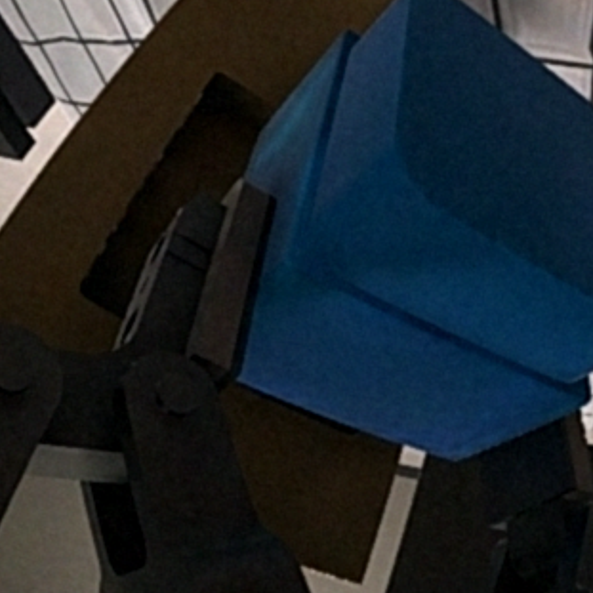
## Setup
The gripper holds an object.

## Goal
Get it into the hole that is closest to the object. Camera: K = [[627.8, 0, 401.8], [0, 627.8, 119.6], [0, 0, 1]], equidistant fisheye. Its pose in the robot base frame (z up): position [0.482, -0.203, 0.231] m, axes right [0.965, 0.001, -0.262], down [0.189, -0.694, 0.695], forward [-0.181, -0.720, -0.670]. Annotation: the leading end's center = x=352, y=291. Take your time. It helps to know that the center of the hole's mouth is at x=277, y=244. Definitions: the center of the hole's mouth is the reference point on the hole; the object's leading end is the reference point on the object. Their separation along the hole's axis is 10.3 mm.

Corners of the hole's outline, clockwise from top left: x=217, y=69, x=429, y=204, x=356, y=437, x=75, y=291
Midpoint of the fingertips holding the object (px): x=390, y=303
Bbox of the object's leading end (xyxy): [183, 128, 460, 463]
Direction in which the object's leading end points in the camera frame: [-0.61, 0.60, 0.51]
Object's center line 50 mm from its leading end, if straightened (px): x=497, y=205
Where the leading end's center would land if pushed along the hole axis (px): x=332, y=303
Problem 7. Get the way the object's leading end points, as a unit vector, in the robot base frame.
[-0.57, -0.79, 0.23]
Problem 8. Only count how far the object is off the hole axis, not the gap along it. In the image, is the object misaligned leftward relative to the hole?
No
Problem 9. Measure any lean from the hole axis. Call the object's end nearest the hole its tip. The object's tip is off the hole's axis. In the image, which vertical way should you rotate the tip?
Up
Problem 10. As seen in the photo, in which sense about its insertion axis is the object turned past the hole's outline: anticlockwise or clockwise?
anticlockwise
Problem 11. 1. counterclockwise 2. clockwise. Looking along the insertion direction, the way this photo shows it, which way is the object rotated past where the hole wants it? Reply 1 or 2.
1
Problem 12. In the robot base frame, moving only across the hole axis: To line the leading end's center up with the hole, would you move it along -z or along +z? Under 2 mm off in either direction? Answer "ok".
-z
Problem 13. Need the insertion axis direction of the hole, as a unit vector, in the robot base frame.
[-0.54, -0.84, 0.00]
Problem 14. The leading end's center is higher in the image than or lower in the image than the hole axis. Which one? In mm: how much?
Lower, 11.6 mm
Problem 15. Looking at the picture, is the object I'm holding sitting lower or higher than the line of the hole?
lower
